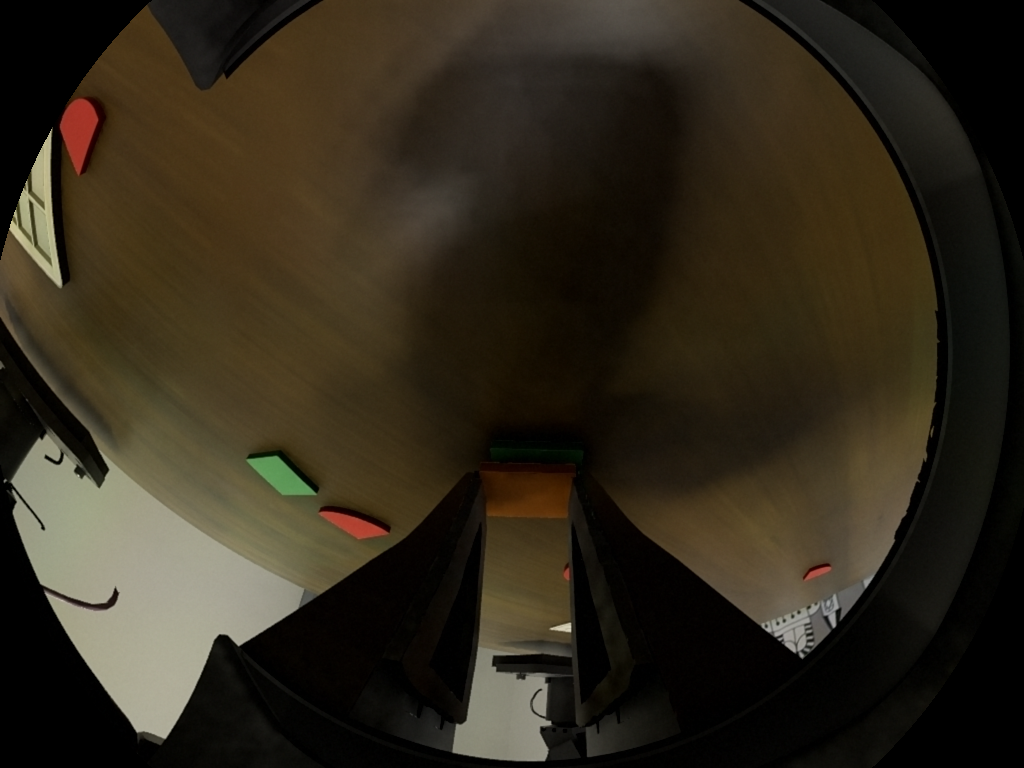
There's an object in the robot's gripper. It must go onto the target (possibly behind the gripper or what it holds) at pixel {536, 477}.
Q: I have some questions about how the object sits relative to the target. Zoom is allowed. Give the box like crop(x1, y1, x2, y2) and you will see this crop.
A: crop(390, 340, 620, 570)
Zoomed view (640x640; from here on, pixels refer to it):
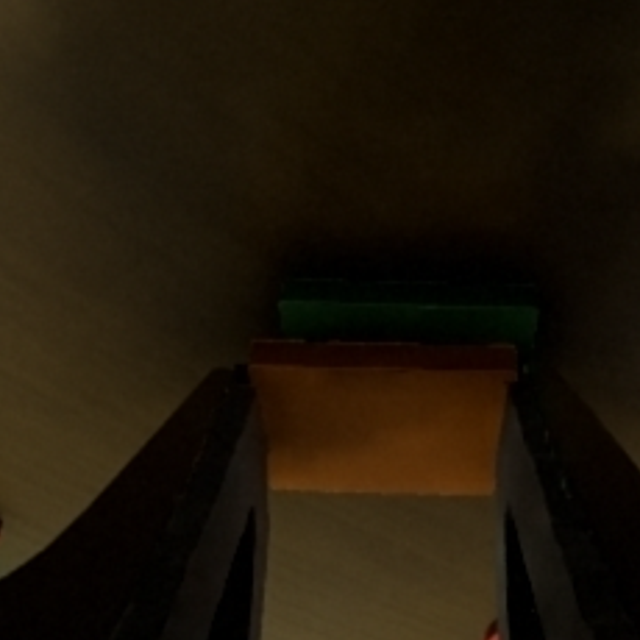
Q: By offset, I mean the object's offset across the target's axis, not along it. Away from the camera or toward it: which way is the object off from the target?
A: away
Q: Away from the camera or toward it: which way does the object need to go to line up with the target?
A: toward
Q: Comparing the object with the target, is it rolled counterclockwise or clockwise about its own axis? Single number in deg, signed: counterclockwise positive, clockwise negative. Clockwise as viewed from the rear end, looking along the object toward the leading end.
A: -1
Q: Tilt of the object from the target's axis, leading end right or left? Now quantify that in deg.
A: left, 2°
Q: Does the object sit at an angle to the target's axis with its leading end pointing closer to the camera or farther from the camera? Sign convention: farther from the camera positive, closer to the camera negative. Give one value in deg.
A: -1
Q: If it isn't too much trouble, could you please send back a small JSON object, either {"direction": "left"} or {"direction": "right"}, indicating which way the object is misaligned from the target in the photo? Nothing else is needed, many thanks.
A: {"direction": "left"}
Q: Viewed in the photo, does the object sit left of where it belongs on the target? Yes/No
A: Yes
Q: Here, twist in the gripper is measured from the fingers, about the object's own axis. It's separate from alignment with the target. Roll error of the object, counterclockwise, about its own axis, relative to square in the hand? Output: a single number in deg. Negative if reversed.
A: 0
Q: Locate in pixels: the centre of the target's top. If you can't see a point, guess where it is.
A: [407, 381]
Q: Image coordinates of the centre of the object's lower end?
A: [382, 411]
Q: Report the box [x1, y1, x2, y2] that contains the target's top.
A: [277, 302, 540, 445]
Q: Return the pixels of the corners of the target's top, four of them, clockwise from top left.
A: [277, 302], [540, 308], [517, 445], [297, 438]
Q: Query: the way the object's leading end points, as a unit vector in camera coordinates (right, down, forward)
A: [0.06, -0.67, 0.74]
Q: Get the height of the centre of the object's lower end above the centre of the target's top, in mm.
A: 3 mm
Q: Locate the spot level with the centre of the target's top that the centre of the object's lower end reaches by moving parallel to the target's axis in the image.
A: [384, 385]
